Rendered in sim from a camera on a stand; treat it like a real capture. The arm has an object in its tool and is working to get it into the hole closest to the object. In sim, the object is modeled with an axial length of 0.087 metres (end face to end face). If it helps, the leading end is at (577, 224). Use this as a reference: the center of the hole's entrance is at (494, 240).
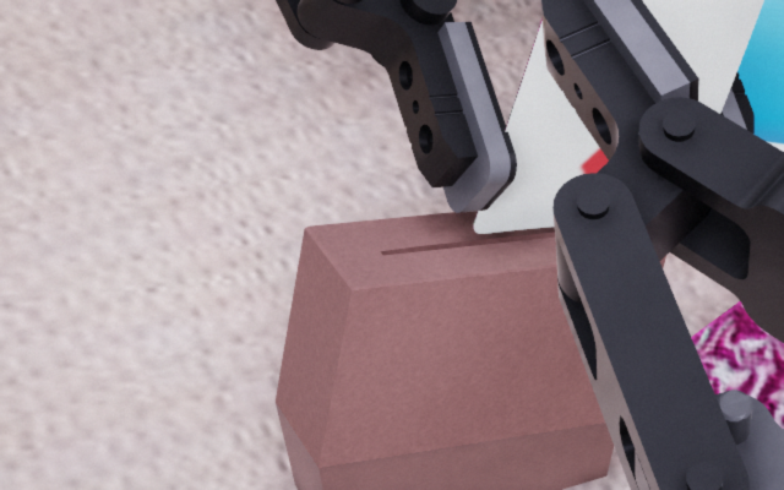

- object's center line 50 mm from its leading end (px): (642, 43)
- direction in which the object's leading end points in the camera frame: [-0.22, 0.77, 0.59]
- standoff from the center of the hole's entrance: 3 mm
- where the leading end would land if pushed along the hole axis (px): (574, 236)
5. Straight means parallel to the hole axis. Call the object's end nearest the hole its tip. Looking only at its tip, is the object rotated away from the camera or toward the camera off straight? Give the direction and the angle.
Away from the camera, 6°
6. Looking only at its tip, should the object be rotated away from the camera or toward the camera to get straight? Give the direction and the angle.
Toward the camera, 6°
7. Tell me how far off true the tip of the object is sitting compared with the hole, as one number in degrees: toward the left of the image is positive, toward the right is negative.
5°
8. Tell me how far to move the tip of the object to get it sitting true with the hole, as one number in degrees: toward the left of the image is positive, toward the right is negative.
-5°
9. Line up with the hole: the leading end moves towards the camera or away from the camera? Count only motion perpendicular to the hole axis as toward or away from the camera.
towards
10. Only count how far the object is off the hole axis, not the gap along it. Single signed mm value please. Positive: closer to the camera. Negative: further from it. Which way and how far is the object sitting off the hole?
-11
